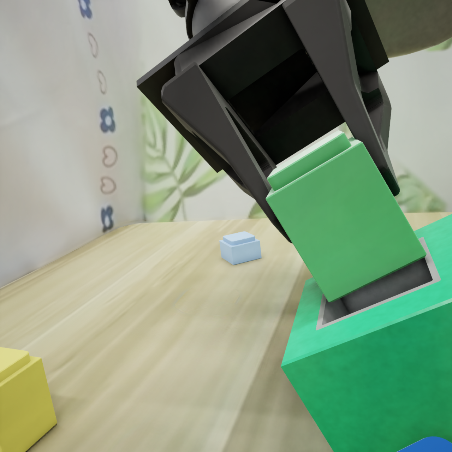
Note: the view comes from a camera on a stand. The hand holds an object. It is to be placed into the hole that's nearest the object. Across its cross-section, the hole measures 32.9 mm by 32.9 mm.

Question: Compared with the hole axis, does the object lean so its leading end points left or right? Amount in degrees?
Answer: right, 1°

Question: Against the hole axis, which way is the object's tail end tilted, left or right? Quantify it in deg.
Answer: left, 1°

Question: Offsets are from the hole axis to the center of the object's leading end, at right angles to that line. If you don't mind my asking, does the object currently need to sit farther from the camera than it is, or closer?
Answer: closer

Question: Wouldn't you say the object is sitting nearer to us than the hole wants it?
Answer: No

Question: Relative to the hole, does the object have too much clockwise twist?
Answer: No.
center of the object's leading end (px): [370, 264]
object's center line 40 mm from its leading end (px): [309, 161]
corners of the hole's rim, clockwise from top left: [329, 280], [418, 240], [433, 280], [321, 325]
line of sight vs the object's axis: 71°
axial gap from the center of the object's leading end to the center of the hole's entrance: 1.5 mm
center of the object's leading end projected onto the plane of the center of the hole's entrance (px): [372, 268]
